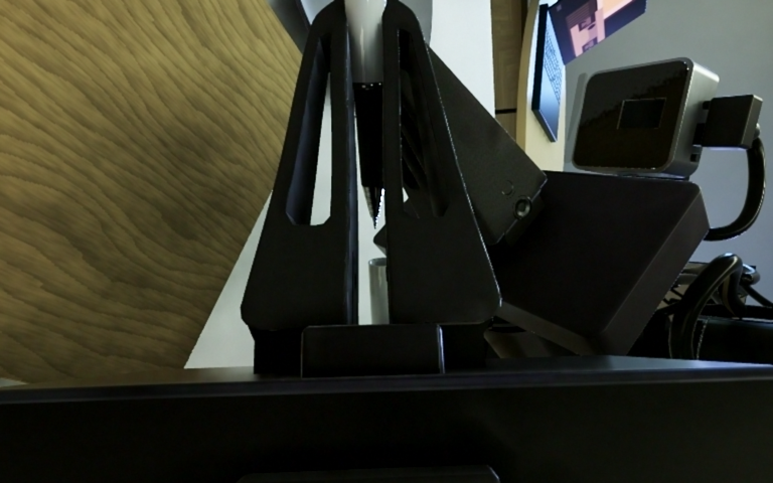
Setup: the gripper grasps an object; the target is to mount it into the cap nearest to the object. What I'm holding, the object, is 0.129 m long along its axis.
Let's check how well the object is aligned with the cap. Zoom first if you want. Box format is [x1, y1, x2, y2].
[230, 90, 460, 320]
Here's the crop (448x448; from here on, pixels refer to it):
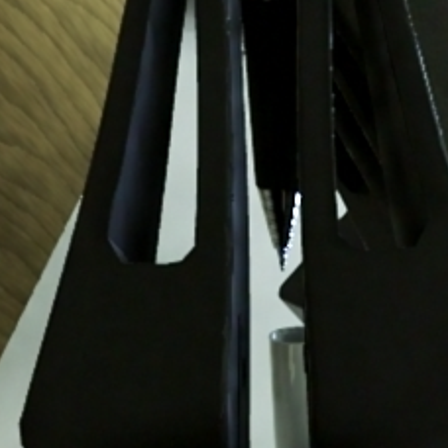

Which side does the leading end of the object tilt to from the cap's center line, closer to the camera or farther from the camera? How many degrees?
Farther, 9°

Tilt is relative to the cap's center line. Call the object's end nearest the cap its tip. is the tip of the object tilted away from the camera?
yes

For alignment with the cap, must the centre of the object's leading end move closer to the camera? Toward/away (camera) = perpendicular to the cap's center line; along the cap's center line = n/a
No

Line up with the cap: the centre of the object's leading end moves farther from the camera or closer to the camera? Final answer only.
Farther
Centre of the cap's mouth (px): (297, 334)
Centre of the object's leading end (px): (282, 271)
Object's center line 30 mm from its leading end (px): (273, 48)
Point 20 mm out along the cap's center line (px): (292, 205)
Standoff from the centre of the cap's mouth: 12.2 mm
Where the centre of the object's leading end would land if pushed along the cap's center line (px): (286, 353)
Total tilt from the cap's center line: 9°
